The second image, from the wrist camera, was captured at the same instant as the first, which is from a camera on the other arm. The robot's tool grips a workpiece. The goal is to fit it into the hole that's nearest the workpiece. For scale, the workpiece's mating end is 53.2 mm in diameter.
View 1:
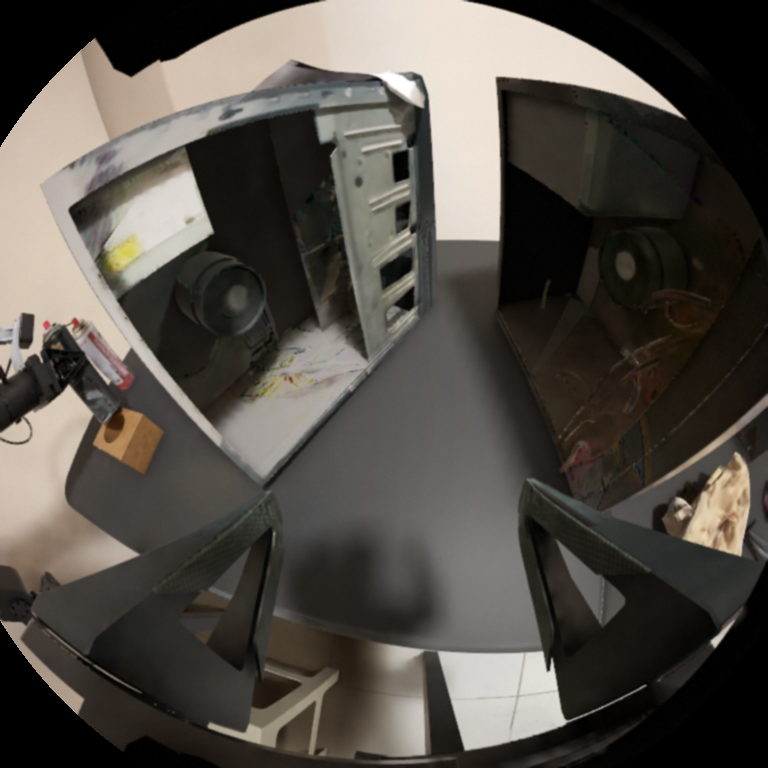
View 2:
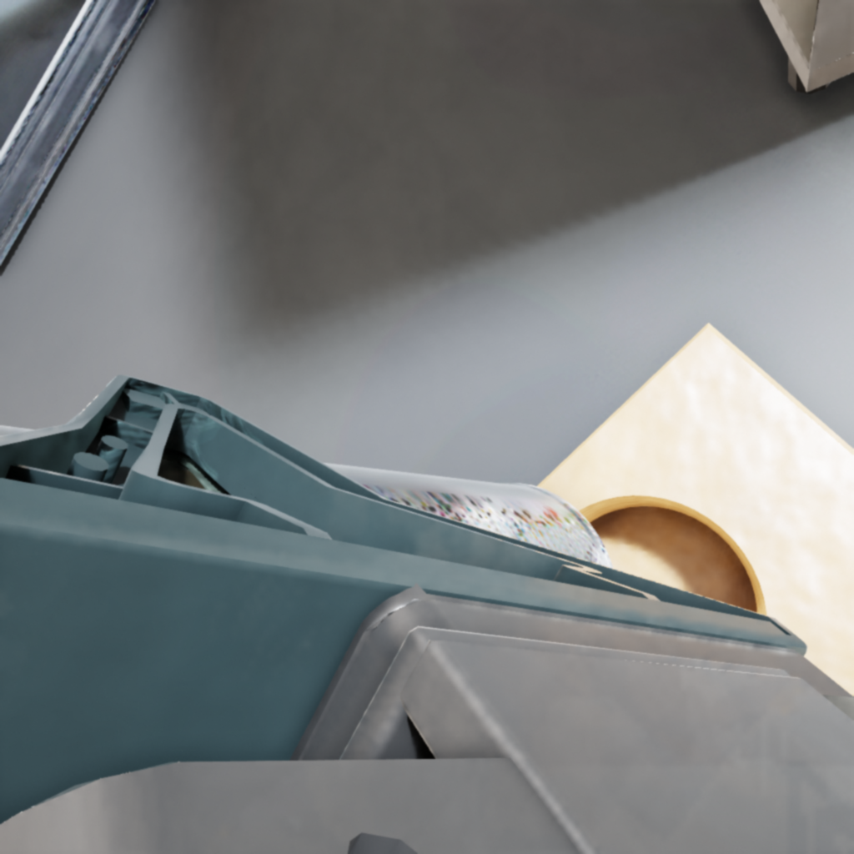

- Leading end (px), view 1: (111, 411)
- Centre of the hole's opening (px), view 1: (114, 428)
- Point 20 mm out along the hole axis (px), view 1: (105, 421)
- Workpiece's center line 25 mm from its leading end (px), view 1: (101, 401)
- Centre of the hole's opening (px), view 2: (639, 613)
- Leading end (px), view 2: (514, 596)
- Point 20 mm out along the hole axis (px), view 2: (633, 617)
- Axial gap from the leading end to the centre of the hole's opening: 10.2 mm
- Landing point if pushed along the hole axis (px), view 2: (523, 595)
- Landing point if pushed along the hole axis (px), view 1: (114, 415)
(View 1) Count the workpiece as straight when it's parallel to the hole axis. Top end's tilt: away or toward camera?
away
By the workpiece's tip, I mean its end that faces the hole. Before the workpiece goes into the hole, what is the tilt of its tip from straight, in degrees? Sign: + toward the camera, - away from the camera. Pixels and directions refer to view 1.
+16.4°
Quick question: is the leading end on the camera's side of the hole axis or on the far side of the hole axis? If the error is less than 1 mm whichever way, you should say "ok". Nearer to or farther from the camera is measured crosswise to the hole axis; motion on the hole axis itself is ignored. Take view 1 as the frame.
Far side
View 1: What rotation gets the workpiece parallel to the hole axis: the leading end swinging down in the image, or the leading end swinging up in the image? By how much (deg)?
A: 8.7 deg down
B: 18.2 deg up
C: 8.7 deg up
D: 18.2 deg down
C
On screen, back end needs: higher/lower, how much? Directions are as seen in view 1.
Lower, 8.7°
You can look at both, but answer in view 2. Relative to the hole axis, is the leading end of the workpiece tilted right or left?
Right
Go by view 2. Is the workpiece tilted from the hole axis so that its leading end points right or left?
Right
